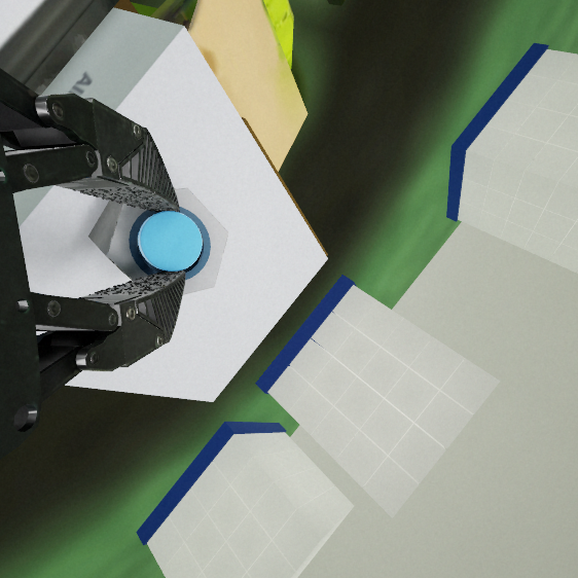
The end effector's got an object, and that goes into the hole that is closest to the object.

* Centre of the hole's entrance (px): (171, 243)
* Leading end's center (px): (169, 241)
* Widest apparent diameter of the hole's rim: 68 px
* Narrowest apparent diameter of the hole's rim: 62 px
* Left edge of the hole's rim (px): (136, 241)
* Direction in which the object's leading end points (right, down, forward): [-0.42, -0.16, 0.90]
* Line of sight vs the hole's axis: 10°
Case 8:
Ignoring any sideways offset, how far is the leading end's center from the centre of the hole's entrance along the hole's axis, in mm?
Unclear from nearly end-on: probably 0 to 16 mm. A side view would settle it.
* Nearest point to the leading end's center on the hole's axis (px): (172, 240)
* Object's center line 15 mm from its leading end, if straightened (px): (170, 237)
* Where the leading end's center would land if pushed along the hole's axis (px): (168, 244)
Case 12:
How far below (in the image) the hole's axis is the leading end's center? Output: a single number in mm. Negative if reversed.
0.7
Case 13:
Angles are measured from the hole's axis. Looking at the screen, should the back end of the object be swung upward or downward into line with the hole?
upward
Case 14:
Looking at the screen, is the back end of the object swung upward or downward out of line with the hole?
downward
